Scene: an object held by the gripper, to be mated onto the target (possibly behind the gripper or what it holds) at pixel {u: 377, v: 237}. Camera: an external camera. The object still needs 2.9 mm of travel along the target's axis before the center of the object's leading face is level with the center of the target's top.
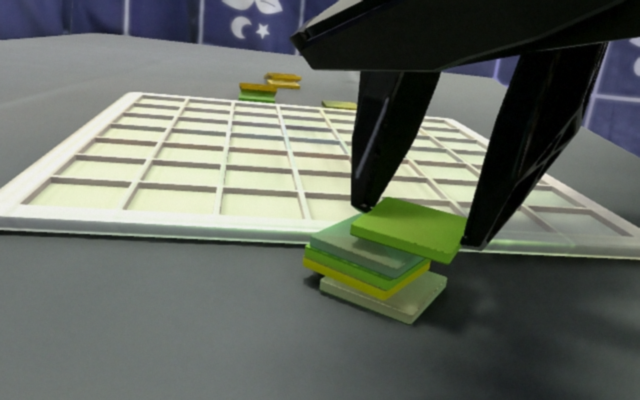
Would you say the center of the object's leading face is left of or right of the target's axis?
right

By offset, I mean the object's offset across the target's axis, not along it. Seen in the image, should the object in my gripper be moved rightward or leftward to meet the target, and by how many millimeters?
Leftward, 9.5 mm

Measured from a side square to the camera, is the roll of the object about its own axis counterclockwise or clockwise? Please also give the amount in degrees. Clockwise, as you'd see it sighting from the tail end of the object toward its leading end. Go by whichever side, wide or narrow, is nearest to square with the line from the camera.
14.5° clockwise

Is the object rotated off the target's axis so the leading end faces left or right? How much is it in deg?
0.4° left

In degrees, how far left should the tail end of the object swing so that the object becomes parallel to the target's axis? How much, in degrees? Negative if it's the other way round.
0.4

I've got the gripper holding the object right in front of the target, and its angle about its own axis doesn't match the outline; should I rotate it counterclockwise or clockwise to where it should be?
Rotate it 8.0° clockwise.

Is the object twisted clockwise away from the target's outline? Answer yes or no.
No

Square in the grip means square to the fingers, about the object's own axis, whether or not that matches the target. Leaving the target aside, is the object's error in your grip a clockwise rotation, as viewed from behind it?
No

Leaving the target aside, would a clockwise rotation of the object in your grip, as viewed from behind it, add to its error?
No

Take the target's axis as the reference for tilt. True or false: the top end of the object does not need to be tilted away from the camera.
False

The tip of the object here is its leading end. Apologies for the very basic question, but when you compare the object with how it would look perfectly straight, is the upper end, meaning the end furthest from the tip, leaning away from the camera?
No
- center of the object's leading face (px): [413, 232]
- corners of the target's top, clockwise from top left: [308, 235], [360, 212], [442, 239], [397, 269]
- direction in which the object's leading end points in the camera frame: [-0.10, 0.93, 0.36]
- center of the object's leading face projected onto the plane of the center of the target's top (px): [411, 242]
